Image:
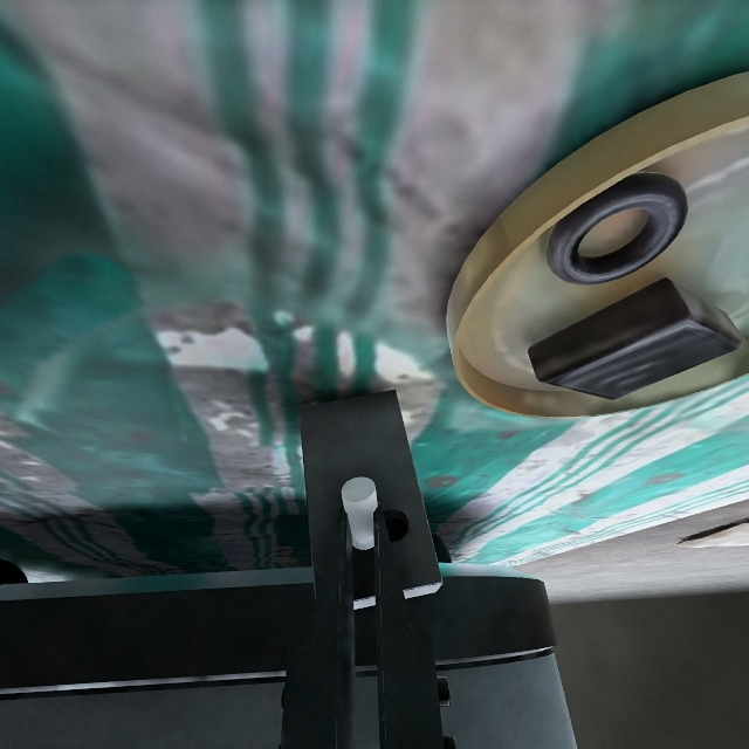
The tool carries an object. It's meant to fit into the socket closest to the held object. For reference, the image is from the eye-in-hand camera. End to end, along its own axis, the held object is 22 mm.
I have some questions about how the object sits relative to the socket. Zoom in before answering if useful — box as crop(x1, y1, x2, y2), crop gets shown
crop(290, 470, 430, 610)
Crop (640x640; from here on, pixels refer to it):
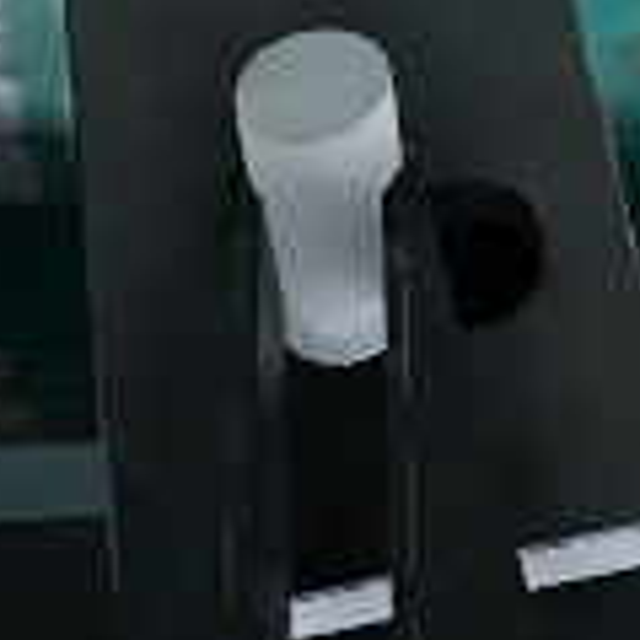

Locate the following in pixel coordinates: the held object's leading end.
x=348, y=307

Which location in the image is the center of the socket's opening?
x=463, y=250

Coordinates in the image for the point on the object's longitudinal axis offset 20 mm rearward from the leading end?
x=298, y=106

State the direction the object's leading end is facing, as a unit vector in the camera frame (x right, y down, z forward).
[0.14, 0.83, 0.54]

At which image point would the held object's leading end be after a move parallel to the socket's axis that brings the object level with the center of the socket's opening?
x=355, y=322

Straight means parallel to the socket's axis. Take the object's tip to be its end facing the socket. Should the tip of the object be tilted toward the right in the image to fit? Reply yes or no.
no

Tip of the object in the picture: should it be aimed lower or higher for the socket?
higher

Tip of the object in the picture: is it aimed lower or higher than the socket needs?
lower

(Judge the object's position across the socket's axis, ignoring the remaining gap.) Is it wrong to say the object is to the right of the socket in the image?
Yes

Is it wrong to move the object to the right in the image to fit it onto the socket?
No

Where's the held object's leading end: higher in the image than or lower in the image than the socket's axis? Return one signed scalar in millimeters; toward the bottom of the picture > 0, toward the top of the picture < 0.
4.7

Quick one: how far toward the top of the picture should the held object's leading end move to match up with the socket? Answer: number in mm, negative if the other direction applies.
4.7
